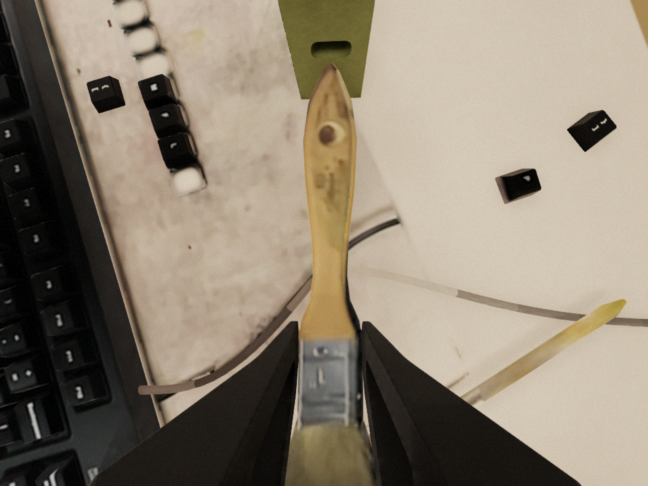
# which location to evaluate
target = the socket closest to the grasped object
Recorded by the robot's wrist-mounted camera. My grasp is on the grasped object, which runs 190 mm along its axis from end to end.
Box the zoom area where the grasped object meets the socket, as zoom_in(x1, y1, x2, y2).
zoom_in(210, 0, 440, 230)
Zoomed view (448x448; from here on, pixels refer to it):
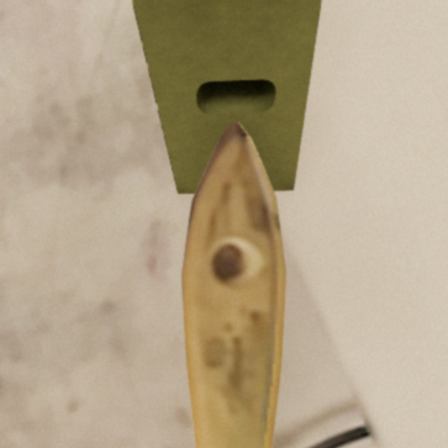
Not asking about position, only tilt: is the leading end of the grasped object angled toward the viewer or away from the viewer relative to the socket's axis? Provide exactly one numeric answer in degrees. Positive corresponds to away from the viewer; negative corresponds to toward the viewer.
3
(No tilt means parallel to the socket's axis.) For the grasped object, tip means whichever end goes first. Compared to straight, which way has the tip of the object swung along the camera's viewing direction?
Away from the camera
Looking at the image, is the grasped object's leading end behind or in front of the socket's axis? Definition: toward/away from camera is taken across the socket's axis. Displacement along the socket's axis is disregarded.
in front
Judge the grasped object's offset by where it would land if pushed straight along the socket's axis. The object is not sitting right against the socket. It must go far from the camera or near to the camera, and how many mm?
Far from the camera, by 5.6 mm.
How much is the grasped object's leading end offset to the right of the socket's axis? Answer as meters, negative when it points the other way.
-0.0003
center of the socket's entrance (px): [235, 97]
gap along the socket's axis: 0.0110 m
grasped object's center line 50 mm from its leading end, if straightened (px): [236, 349]
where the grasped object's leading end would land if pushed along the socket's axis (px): [234, 80]
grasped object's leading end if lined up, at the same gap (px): [236, 143]
